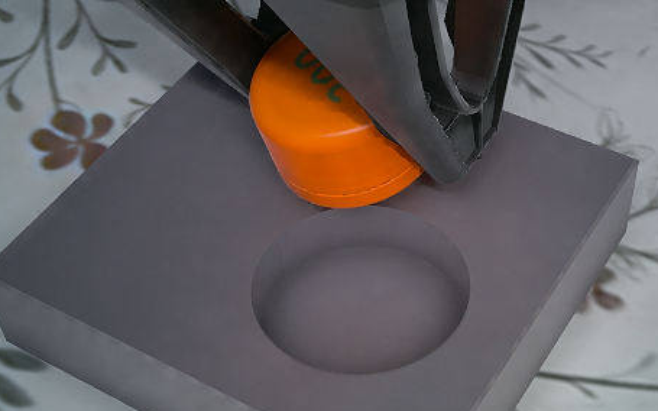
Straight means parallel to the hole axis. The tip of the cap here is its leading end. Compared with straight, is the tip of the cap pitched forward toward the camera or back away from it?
The tip is pitched back away from the camera.

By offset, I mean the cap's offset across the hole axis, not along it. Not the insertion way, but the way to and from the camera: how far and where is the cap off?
28.2 mm too far from the camera

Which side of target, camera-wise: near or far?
Far.

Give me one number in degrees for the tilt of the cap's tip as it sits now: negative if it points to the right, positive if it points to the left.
-13°

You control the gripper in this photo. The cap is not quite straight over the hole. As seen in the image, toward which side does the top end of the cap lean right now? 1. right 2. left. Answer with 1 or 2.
2
